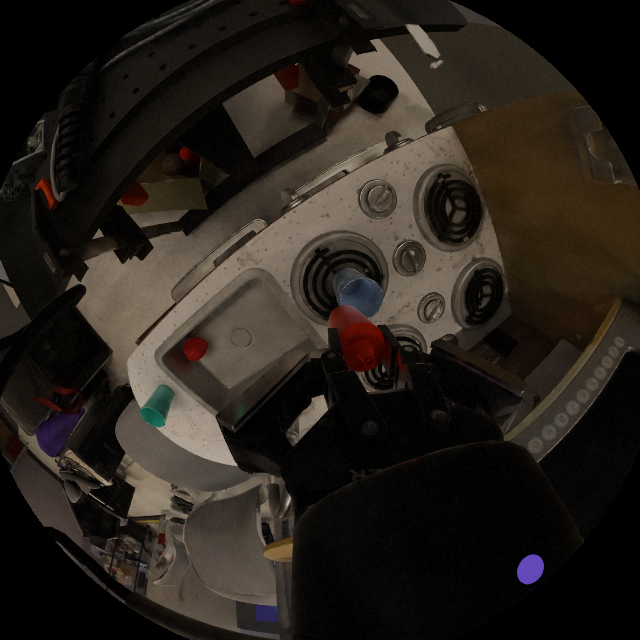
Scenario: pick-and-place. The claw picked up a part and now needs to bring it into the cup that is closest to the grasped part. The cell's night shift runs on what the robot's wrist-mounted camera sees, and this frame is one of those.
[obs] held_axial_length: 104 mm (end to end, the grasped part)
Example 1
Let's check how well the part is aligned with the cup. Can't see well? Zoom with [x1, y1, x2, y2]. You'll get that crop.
[240, 230, 460, 450]
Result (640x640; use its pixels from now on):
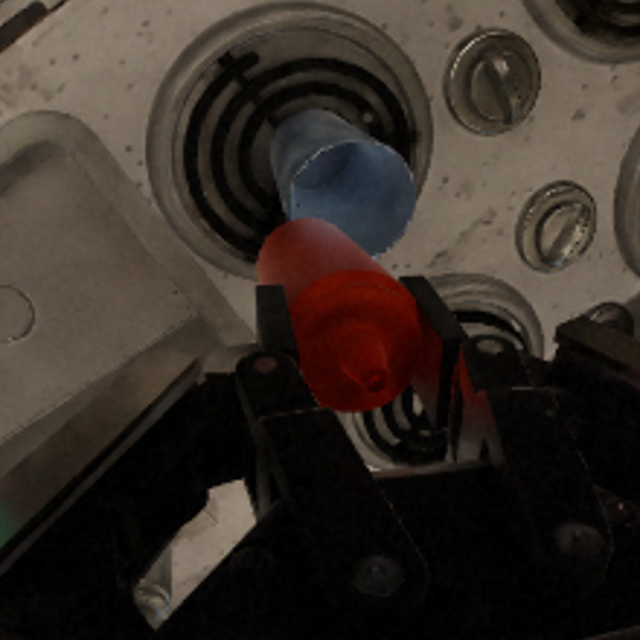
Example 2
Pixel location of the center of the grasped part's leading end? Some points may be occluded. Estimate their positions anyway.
(305, 265)
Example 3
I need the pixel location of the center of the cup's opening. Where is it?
(353, 204)
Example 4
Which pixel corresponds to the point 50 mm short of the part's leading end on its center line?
(330, 305)
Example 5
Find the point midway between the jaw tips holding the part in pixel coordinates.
(340, 308)
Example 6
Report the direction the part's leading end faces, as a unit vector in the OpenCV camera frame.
[-0.03, -0.21, 0.98]
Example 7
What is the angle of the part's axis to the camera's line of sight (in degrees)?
15°
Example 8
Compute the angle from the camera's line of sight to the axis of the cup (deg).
27°
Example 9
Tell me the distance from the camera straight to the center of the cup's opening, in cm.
24.5 cm
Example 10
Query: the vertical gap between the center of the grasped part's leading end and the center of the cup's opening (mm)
14.2 mm
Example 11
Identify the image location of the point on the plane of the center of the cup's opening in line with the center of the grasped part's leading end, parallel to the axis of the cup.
(296, 248)
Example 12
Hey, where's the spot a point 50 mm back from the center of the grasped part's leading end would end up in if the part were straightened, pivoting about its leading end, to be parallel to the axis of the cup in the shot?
(347, 342)
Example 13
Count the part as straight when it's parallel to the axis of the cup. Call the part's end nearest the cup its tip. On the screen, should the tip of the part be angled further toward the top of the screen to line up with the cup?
Yes
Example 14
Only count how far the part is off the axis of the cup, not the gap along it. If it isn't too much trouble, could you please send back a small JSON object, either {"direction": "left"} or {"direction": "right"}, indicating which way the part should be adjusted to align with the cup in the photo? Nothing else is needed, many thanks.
{"direction": "right"}
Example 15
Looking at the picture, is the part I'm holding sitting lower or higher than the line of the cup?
lower
